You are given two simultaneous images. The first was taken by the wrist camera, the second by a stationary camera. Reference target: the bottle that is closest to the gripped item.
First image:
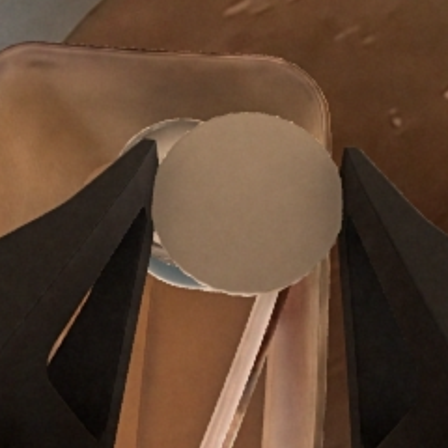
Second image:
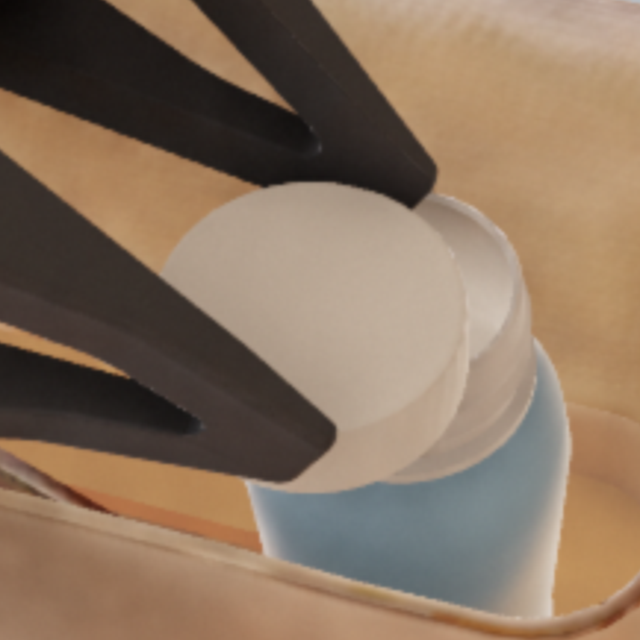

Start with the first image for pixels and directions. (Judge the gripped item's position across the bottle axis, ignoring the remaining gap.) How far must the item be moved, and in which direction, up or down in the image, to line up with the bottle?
7 mm up

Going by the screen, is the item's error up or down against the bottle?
The error is down on the screen.

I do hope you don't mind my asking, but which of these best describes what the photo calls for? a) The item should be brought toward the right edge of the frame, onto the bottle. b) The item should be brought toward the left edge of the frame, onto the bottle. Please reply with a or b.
b

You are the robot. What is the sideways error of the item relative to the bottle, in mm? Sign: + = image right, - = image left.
+16 mm

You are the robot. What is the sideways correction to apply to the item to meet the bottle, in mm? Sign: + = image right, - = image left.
-16 mm
